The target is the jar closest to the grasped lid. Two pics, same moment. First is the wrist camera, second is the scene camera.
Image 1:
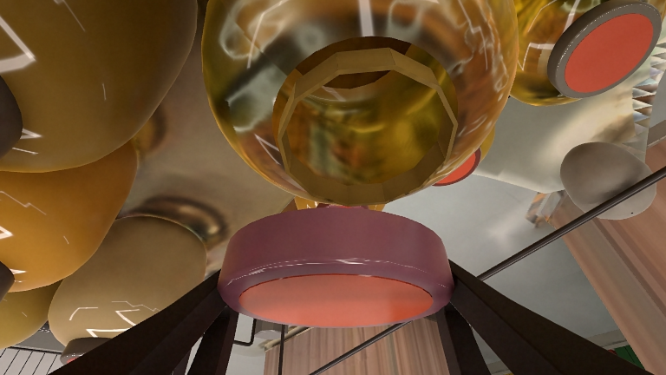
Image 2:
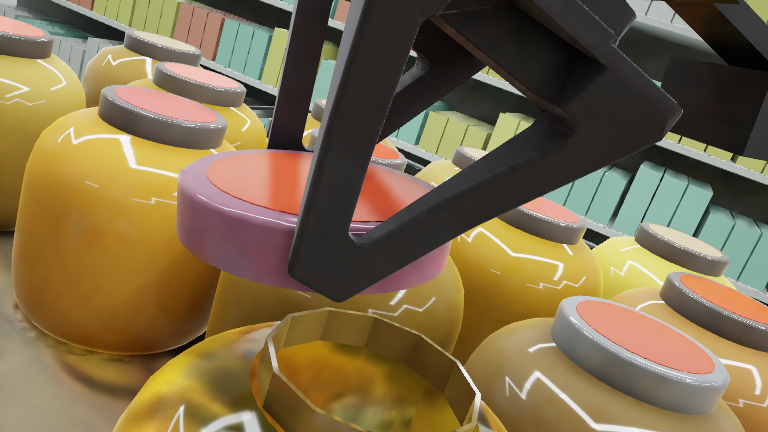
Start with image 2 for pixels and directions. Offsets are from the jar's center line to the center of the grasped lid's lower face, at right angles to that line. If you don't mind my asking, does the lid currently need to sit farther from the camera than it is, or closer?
closer
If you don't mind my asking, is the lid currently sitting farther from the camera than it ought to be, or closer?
farther
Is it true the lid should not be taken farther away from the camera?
Yes
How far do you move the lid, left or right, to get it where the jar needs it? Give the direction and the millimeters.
27.0 mm right
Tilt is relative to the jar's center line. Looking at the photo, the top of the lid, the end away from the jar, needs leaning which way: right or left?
right
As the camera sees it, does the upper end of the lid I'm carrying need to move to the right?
Yes
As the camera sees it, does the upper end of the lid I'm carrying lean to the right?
No
